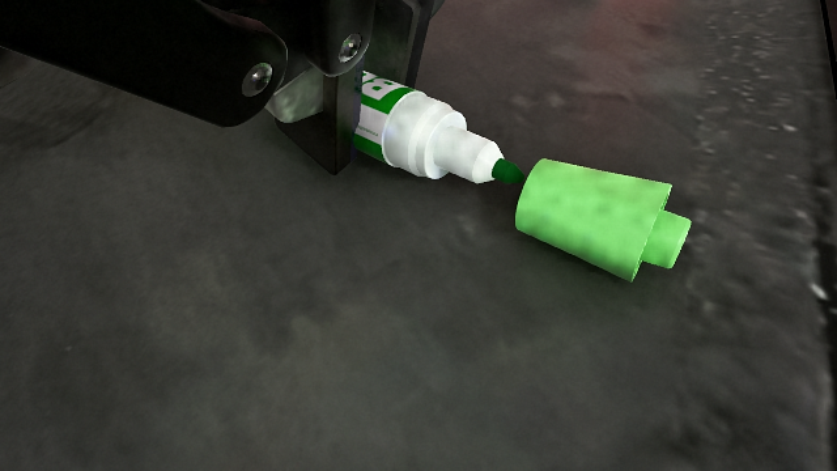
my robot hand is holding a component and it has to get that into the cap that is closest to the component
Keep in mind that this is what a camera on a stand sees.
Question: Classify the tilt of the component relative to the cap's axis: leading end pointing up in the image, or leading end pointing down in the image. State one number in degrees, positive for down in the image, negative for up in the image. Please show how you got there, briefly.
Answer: Leading end at (523, 178)
30 mm back along its center line: (408, 130)
If it were straight, that would be at (401, 139)
The difference has a component of 11.2 px up in the image
At about 4.46 px/mm, that's 11.2 / 4.46 = 2.5 mm
Its tail end leans asin(2.5 / 30) = 5° that way, so its leading end points down in the image
Final answer: 5

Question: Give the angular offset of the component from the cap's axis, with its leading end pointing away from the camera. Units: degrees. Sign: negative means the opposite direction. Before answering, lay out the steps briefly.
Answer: Leading end at (523, 178)
30 mm back along its center line: (408, 130)
If it were straight, that would be at (401, 139)
The difference has a component of 3.8 px farther from the camera
At about 2.35 px/mm, that's 3.8 / 2.35 = 1.6 mm
Its tail end leans asin(1.6 / 30) = 3° that way, so its leading end points closer to the camera
Final answer: -3

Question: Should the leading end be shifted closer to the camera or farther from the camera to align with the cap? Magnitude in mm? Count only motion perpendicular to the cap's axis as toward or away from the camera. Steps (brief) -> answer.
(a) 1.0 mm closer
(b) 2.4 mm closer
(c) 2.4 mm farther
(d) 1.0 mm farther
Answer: Leading end at (523, 178), cap at (531, 194)
Gap along the axis ≈ 2.1 mm
Pushed straight in, it lands at (532, 182)
Its miss has a component of 3.4 px closer to the camera
Scale that way ≈ 1.39 px/mm
Offset = 3.4 / 1.39 = 2.4 mm
Final answer: c

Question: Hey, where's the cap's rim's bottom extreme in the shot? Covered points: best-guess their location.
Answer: (520, 227)

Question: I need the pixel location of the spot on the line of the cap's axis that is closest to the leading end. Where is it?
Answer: (522, 191)
